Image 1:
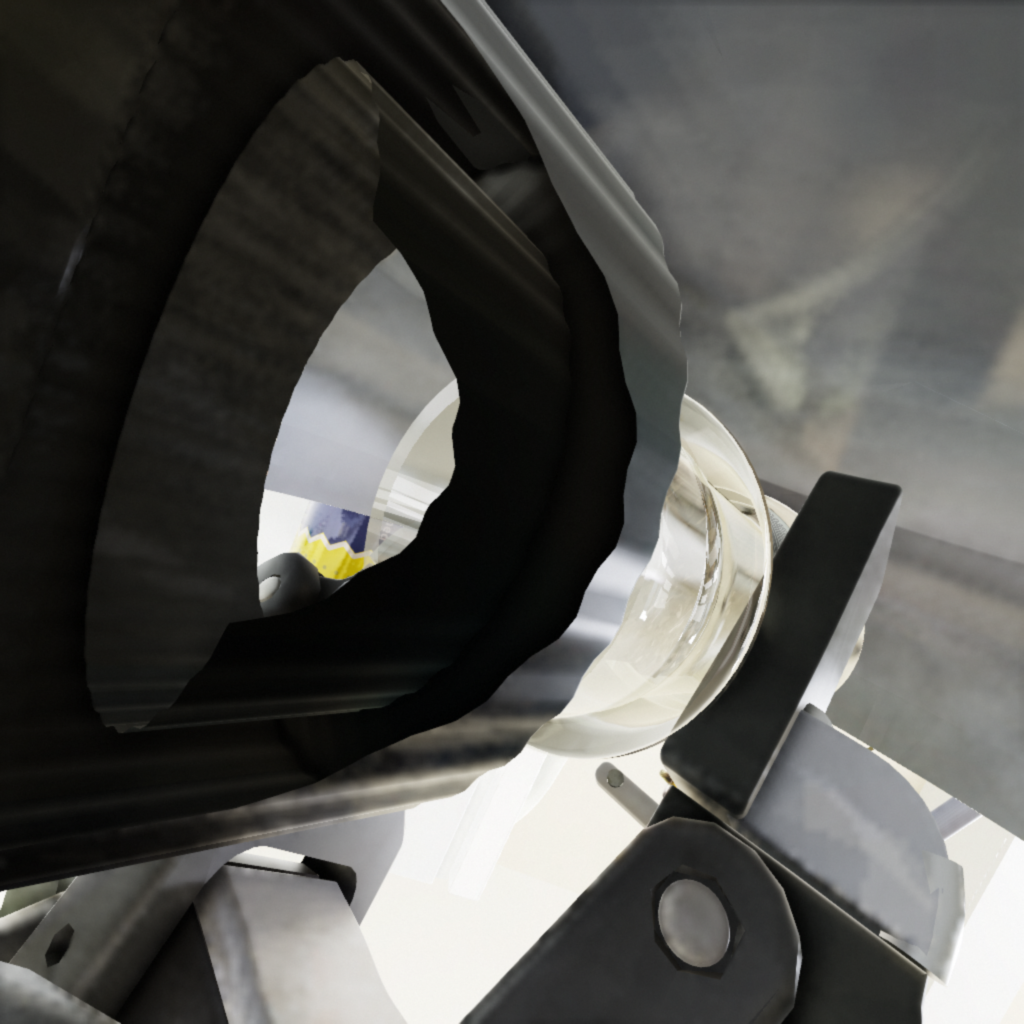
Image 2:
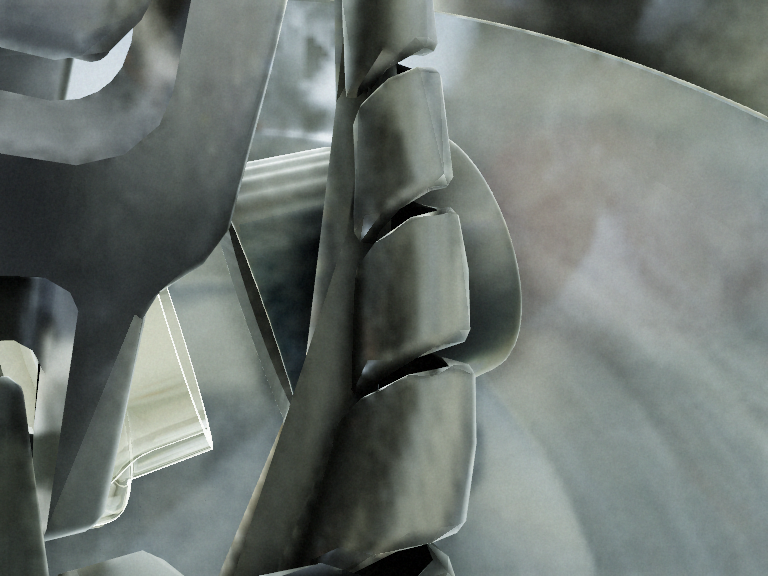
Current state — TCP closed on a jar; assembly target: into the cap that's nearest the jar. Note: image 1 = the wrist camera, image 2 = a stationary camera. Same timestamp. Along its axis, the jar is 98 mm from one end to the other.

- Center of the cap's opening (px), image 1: [386, 457]
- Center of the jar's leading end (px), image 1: [475, 522]
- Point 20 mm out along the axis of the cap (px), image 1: [549, 516]
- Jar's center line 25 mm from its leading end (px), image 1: [609, 567]
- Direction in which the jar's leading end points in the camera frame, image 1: [-0.62, -0.24, -0.75]
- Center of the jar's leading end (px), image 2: [177, 332]
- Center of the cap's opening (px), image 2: [254, 319]
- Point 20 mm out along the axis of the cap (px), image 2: [112, 367]
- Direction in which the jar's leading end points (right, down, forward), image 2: [0.91, -0.28, 0.31]
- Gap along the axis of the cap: 10.5 mm
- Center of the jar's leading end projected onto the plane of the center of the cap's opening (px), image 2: [251, 307]
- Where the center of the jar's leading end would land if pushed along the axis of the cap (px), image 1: [373, 492]

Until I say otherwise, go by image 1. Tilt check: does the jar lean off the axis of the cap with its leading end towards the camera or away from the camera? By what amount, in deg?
1° towards

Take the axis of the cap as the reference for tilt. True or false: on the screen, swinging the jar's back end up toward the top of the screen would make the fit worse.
False

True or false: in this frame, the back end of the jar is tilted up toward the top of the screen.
False

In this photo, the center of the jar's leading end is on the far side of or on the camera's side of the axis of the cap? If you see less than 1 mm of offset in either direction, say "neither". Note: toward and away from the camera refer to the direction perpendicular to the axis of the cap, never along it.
neither

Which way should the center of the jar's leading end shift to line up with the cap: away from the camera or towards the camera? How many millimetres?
0.1 mm towards

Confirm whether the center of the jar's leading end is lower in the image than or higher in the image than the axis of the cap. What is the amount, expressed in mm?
2.7 mm lower

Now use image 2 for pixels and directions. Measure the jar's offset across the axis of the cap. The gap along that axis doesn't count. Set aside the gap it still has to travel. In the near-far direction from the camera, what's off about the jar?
It's too near the camera.

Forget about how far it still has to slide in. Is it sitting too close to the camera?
Yes
